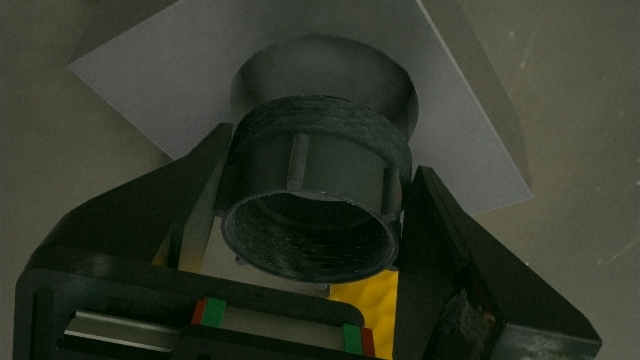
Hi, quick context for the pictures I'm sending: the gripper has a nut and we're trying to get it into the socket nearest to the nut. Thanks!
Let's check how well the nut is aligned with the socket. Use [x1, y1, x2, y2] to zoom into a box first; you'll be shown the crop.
[200, 0, 510, 310]
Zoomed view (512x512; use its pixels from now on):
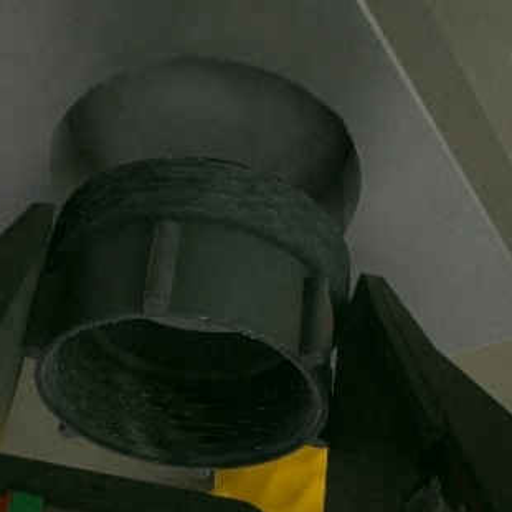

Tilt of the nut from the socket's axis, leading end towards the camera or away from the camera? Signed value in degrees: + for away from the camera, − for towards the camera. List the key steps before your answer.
If it were straight, the nut would be seen about 48° from end-on
It's seen about 51° from end-on
Its rear end leans 51 - 48 = 3° away from the camera, so its leading end points towards the camera
So: -3

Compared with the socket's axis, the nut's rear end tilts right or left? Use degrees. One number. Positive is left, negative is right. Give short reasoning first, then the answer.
Leading end at (199, 257)
30 mm back along its center line: (180, 390)
If it were straight, that would be at (186, 385)
The difference has a component of 6.0 px left
At about 5.78 px/mm, that's 6.0 / 5.78 = 1.0 mm
Its rear end leans asin(1.0 / 30) = 2° that way, so its leading end points right
So: 2

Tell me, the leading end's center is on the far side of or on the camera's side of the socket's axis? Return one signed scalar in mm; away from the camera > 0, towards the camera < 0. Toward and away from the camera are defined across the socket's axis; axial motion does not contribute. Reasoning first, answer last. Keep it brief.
Leading end at (199, 257), socket at (204, 185)
Gap along the axis ≈ 14.2 mm
Pushed straight in, it lands at (205, 205)
Its miss has a component of 19.4 px away from the camera
Scale that way ≈ 3.62 px/mm
Offset = 19.4 / 3.62 = 5.4 mm
So: 5.4
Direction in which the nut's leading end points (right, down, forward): [0.12, -0.80, 0.59]
